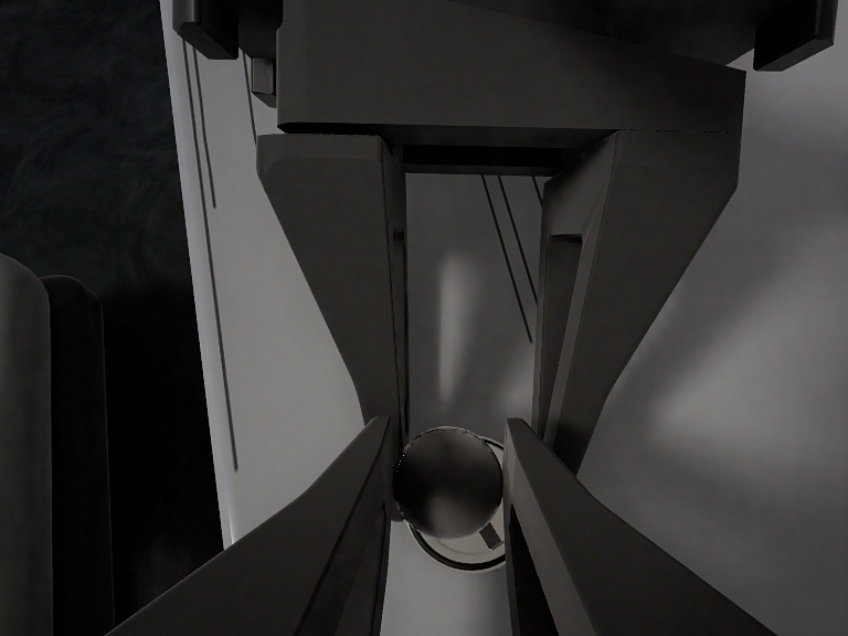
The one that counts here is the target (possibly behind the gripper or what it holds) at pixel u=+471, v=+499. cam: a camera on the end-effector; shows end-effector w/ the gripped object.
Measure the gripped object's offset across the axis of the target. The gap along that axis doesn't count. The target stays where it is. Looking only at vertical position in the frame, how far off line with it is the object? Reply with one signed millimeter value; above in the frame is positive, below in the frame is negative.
+2 mm
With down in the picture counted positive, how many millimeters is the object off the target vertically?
-2 mm
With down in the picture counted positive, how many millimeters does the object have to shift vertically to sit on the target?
2 mm
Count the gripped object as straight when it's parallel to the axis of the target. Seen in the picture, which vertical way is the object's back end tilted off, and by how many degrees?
Down, 16°
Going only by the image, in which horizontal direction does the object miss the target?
Leftward
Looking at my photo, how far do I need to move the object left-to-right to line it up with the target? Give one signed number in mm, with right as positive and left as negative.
+5 mm
